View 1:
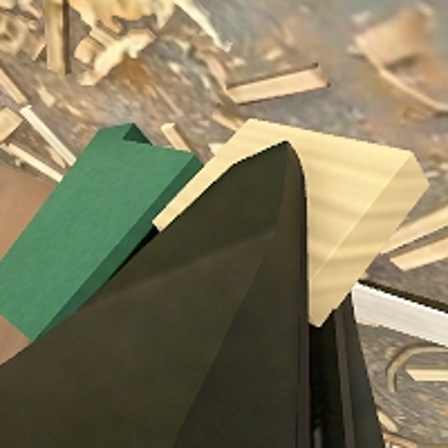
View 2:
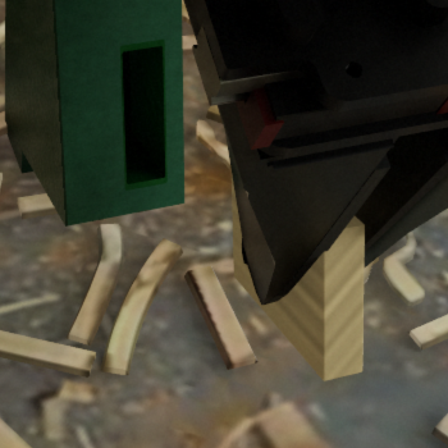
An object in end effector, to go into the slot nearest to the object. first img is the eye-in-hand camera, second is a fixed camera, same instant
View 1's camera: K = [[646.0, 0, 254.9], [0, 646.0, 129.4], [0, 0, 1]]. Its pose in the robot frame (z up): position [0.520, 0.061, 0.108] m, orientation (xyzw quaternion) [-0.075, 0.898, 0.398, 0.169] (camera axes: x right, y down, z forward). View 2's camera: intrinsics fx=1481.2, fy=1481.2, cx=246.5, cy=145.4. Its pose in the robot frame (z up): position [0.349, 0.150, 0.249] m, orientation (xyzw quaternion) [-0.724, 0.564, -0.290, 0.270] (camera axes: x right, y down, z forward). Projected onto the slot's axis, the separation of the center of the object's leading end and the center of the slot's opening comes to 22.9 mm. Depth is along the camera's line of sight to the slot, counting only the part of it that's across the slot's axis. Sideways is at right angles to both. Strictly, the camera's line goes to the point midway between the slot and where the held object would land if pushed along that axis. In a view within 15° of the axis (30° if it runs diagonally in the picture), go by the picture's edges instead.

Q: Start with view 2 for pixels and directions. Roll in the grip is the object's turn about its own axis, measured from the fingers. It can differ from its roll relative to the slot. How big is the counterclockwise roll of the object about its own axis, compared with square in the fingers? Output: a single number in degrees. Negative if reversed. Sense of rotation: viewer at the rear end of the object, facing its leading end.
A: -0.2
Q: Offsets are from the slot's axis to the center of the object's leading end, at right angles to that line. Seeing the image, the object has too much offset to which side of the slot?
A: The right
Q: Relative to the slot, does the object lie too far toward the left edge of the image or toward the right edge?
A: It lies too far toward the right edge.
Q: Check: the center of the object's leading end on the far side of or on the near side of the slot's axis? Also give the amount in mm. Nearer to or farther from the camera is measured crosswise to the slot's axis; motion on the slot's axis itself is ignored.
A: far side, 18 mm
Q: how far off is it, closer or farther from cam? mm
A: farther, 18 mm
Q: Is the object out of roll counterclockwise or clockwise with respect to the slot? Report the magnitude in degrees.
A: clockwise, 0.4°
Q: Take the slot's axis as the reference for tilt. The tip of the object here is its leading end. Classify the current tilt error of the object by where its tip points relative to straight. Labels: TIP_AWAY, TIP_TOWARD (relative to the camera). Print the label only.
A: TIP_AWAY
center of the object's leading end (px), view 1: x=212, y=180
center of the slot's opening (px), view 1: x=155, y=247
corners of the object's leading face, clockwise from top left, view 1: x=249, y=117, x=267, y=144, x=174, y=247, x=151, y=221
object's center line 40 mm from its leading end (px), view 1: x=350, y=230
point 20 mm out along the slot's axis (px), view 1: x=205, y=267
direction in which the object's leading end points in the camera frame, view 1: [-0.59, -0.13, 0.79]
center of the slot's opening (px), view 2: x=144, y=116
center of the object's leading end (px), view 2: x=250, y=207
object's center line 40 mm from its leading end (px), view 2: x=334, y=294
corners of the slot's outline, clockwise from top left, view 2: x=122, y=52, x=162, y=45, x=165, y=177, x=126, y=184
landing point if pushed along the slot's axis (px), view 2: x=209, y=157
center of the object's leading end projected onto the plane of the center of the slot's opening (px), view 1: x=154, y=167
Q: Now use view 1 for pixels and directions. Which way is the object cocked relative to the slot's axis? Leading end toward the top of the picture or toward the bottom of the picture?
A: up
